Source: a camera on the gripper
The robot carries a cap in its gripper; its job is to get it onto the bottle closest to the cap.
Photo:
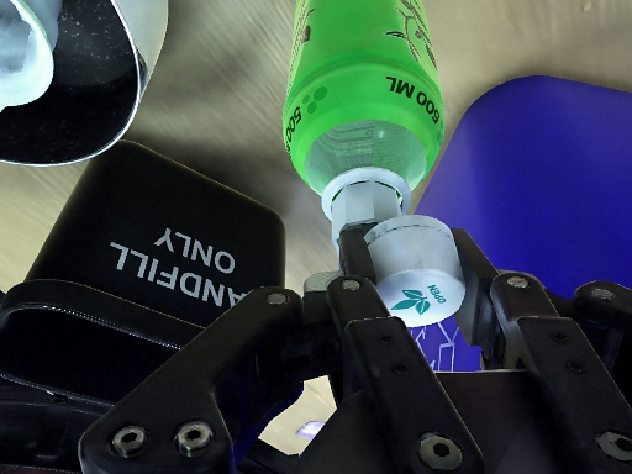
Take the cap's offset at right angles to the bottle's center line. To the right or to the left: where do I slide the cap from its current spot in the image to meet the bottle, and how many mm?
To the left, 12 mm
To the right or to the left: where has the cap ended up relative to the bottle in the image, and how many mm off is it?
To the right, 12 mm
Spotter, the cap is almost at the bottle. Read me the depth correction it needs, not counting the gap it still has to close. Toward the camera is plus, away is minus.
-5 mm
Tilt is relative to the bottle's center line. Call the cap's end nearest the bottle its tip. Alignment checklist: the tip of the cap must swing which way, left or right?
right
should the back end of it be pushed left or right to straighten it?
left
